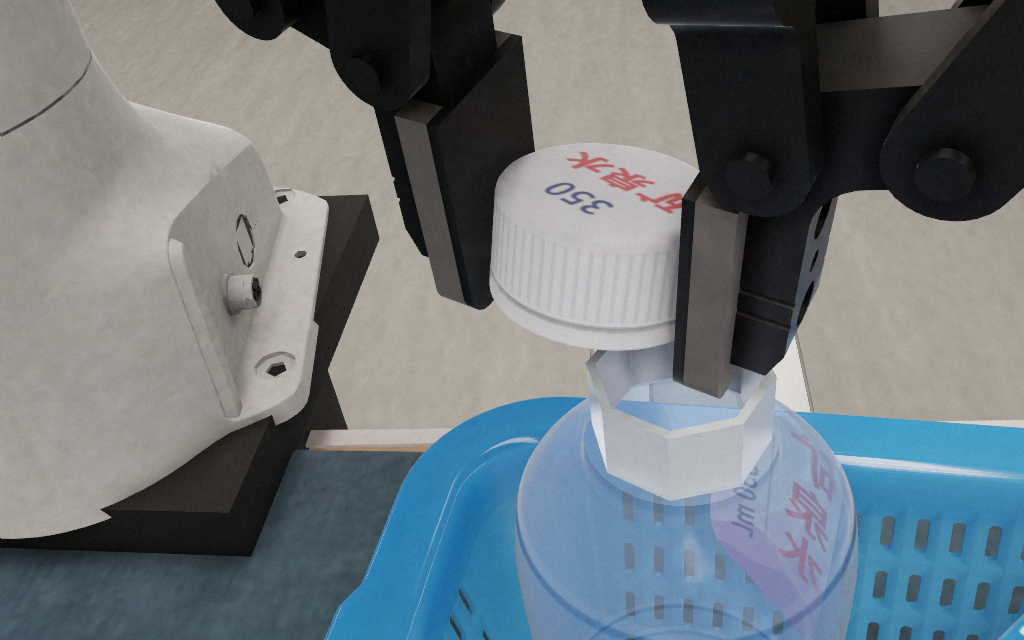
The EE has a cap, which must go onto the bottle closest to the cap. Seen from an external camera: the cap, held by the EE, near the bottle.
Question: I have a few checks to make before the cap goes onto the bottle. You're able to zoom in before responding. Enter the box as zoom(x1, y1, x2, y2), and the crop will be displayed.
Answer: zoom(350, 0, 960, 610)
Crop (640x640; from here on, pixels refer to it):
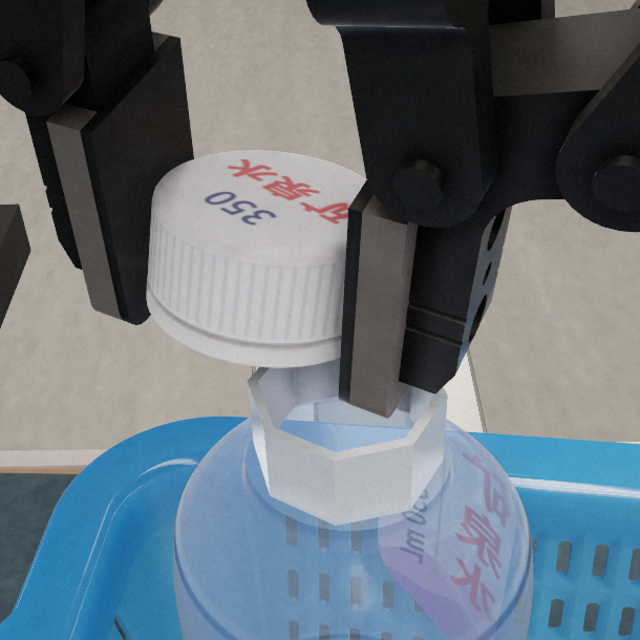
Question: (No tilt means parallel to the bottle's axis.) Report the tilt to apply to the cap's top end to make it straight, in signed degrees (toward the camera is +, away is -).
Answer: +7°
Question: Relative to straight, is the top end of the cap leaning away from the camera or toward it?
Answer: It leans 7 degrees away from the camera.
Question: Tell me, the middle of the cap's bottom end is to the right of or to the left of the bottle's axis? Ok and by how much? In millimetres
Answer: 11.0 mm left
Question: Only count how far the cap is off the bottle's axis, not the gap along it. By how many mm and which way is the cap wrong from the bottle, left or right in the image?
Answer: 11.0 mm left
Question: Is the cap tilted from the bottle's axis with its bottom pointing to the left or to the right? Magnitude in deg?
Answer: 9 degrees left
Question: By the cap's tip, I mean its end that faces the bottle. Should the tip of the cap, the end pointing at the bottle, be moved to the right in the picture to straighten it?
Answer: Yes
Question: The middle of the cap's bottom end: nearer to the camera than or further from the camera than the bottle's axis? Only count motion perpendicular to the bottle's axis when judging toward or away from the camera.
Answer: Further
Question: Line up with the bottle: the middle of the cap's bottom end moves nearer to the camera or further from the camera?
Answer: Nearer
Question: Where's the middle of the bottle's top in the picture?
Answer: (344, 387)
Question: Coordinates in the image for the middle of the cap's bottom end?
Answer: (261, 302)
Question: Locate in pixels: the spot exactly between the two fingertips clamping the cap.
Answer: (263, 291)
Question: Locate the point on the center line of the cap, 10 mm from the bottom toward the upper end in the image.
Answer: (268, 240)
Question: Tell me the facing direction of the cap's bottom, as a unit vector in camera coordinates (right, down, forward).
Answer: [-0.05, 0.83, 0.55]
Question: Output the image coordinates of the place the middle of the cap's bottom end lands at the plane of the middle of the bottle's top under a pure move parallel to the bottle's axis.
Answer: (265, 346)
